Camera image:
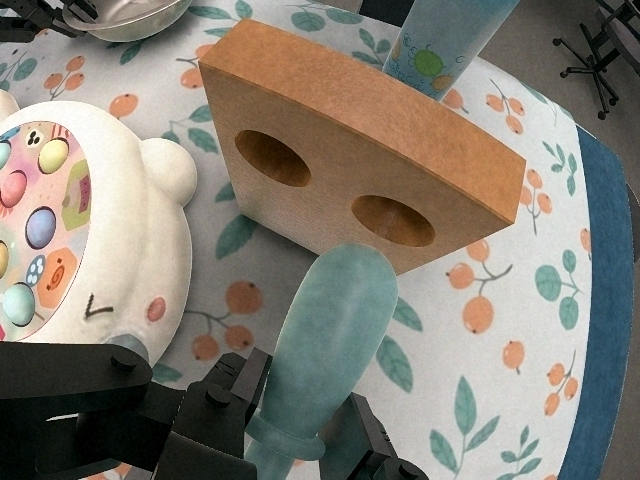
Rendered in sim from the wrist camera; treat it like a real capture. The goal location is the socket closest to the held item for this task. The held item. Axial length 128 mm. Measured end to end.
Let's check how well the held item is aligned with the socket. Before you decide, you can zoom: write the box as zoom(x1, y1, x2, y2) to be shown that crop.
zoom(180, 100, 560, 480)
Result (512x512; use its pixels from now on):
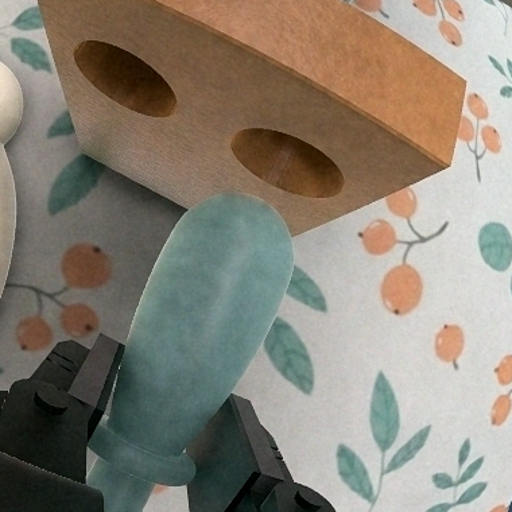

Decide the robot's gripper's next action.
Tilt the held item's tail end 4.1° away from the viewer, pivoting on its leading end. Move the held item 3 mm to the right. Then slide it straight in.
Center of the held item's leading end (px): (255, 201)
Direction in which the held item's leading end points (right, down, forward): [0.43, -0.83, 0.35]
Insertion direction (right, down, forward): [0.45, -0.85, 0.28]
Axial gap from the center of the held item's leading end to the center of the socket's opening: 12 mm
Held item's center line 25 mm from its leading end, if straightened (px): (212, 290)
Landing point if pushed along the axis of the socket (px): (274, 160)
